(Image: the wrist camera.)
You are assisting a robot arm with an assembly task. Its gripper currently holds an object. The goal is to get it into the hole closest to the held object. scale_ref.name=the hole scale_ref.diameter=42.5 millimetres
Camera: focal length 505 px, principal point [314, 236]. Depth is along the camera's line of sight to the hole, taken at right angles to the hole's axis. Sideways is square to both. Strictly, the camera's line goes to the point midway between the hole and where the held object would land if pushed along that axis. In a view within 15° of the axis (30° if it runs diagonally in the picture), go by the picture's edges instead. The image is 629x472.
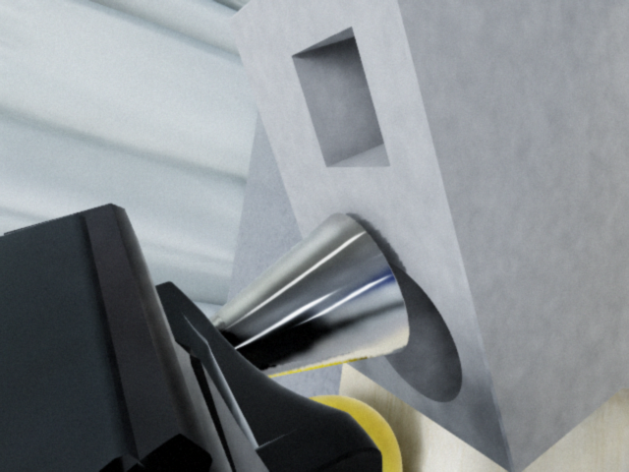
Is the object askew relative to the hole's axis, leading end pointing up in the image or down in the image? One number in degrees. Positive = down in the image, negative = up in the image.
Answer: 2
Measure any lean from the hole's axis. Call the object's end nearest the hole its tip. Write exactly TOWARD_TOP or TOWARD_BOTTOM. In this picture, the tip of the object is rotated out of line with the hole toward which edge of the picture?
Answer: TOWARD_BOTTOM
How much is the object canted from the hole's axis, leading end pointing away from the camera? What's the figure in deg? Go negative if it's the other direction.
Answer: -3
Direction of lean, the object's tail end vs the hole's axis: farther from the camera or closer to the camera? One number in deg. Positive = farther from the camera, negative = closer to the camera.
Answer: 3
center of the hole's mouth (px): [403, 330]
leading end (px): [363, 282]
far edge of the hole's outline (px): [375, 342]
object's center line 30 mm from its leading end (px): [265, 330]
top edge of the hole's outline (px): [364, 262]
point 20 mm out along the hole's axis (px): [343, 366]
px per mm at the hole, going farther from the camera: 1.6
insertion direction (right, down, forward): [0.84, -0.39, 0.38]
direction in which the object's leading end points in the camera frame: [0.87, -0.38, 0.31]
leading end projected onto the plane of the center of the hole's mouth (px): [373, 277]
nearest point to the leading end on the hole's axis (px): [394, 336]
